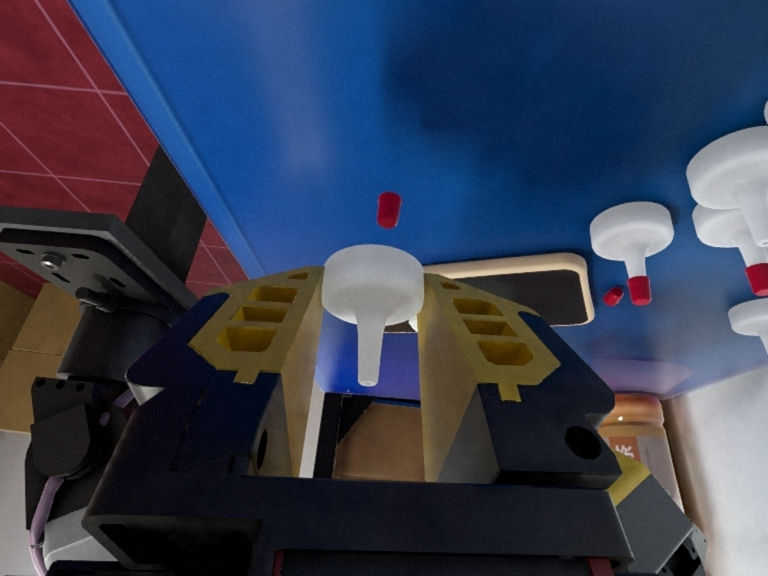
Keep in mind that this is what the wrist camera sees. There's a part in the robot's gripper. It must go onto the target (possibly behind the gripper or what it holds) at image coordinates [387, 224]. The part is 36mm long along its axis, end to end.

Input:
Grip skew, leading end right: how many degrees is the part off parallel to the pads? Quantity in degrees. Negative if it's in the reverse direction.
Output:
1

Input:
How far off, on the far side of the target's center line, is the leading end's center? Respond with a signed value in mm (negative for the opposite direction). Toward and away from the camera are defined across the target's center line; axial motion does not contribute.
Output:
-2

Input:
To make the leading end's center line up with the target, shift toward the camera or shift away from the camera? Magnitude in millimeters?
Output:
Away, 2 mm

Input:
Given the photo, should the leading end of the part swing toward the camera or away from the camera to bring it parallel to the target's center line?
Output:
Toward

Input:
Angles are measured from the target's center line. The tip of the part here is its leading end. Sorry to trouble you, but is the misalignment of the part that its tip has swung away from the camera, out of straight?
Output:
Yes

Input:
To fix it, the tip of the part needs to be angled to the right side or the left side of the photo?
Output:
It needs to be angled to the right side.
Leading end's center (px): (373, 274)
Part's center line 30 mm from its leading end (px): (368, 363)
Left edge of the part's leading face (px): (323, 270)
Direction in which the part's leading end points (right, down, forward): [0.03, -0.86, 0.51]
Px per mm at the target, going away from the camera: 1.6
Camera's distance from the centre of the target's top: 15.0 cm
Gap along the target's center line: 21 mm
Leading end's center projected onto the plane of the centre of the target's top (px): (380, 220)
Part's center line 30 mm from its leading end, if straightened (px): (361, 365)
